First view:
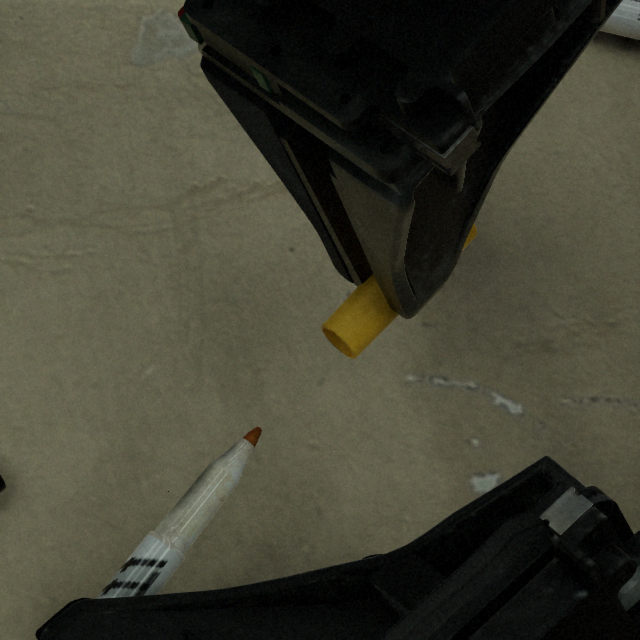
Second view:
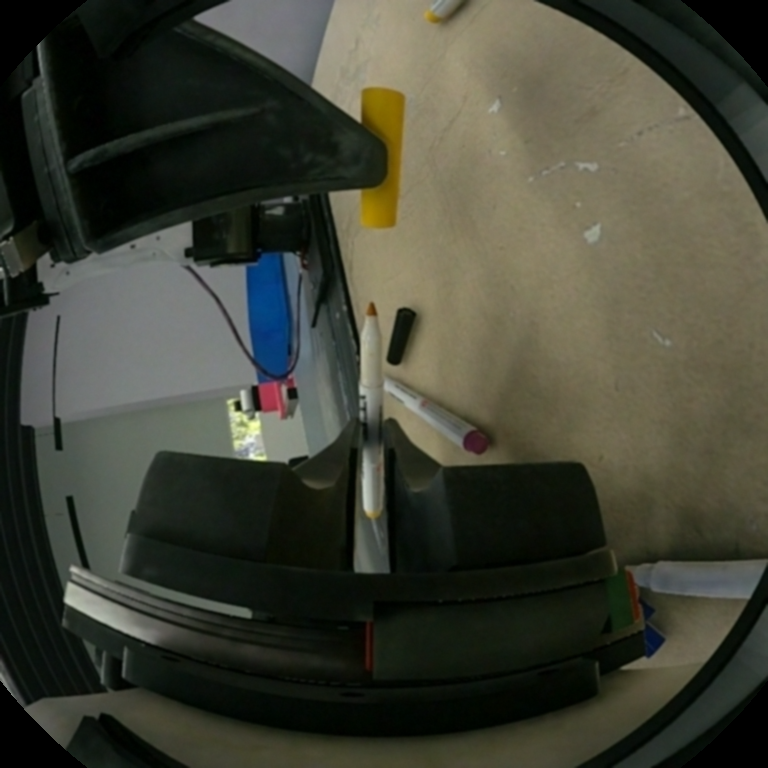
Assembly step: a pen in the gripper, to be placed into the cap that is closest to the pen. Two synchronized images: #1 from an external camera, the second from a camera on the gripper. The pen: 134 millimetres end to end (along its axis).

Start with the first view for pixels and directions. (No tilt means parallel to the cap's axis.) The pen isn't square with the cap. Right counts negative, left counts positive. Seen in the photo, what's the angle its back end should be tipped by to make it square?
5°

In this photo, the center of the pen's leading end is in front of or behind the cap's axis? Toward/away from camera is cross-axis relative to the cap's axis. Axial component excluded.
In front

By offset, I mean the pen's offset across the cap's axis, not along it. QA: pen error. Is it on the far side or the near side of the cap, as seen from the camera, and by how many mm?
Near side, 2.6 mm

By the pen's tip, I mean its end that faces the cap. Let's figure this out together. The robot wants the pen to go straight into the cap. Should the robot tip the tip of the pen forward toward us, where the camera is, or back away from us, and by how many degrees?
Forward toward us, 3 degrees.

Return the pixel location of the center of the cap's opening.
[338, 342]

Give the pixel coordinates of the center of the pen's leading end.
[260, 427]

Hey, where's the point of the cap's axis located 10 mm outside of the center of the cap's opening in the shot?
[308, 373]

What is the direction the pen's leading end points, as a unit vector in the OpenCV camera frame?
[0.60, -0.75, 0.27]

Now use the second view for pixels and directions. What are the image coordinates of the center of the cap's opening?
[378, 223]

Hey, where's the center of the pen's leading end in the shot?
[371, 301]

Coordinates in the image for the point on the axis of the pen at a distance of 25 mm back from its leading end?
[371, 362]

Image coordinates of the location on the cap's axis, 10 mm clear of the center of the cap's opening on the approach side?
[378, 253]

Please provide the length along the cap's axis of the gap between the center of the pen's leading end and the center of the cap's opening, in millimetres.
27.1 mm

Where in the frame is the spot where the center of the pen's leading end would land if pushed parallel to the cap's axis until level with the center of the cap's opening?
[373, 225]

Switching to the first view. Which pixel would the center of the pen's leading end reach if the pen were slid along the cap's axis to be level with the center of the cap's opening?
[341, 342]

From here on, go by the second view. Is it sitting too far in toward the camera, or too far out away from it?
Too far in toward the camera

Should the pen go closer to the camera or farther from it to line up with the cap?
Farther
